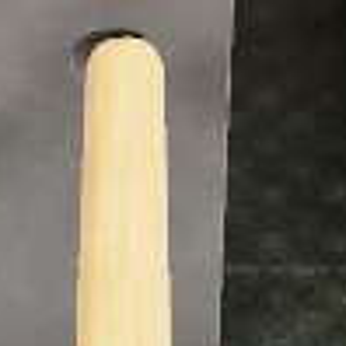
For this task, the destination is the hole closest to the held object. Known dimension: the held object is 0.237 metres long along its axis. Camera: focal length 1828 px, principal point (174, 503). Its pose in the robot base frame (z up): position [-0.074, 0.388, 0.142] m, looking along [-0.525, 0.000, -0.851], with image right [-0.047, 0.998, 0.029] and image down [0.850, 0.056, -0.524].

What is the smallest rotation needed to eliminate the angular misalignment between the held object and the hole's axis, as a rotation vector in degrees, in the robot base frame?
[-1, 8, 5]

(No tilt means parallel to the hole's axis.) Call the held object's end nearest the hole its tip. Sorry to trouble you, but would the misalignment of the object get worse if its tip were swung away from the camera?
Yes

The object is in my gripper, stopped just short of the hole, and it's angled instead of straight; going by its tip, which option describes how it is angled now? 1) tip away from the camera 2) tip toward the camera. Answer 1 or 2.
1

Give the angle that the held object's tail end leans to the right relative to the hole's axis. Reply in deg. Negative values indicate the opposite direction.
-5

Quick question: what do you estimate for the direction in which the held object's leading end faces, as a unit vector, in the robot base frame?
[-0.99, -0.06, -0.14]

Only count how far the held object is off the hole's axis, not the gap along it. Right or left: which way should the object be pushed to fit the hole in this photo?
It should be pushed to the left.

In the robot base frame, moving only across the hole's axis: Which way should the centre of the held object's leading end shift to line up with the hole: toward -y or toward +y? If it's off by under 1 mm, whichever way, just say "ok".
ok

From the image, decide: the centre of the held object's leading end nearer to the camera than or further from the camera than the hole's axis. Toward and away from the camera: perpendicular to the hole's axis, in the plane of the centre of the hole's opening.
nearer

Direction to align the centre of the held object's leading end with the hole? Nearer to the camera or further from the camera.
further

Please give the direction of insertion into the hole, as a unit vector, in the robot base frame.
[-0.99, -0.15, 0.00]
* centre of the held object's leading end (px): (125, 62)
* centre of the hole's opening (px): (112, 61)
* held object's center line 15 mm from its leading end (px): (124, 204)
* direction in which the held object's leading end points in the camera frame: [-0.01, -0.77, 0.64]

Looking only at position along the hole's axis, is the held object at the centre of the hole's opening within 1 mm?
no
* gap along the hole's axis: 0.005 m
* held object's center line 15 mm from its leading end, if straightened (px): (145, 227)
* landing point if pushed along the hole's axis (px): (119, 15)
